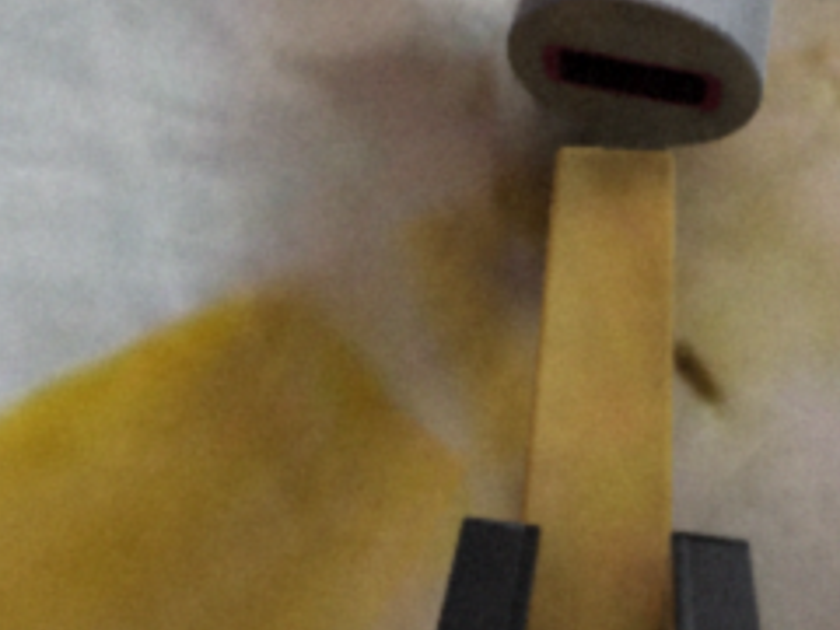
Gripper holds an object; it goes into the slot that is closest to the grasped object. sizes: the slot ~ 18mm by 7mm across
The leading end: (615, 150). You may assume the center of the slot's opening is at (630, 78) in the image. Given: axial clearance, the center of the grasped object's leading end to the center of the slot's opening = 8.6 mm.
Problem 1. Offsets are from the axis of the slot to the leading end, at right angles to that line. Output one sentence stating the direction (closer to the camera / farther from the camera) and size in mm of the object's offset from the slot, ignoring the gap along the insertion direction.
The object is 1.9 mm farther from the camera.

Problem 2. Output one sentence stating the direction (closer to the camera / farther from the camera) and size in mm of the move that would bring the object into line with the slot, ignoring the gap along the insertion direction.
Move it 1.9 mm closer to the camera.

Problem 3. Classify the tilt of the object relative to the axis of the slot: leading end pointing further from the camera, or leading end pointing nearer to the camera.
Nearer

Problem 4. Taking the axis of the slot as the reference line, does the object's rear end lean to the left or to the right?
Right

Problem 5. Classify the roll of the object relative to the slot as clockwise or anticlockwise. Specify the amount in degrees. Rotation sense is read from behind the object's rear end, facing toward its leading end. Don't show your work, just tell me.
Clockwise, 3°
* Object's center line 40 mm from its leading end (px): (592, 581)
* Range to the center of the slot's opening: 12.5 cm
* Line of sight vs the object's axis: 70°
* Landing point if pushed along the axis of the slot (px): (629, 86)
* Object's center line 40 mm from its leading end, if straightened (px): (523, 561)
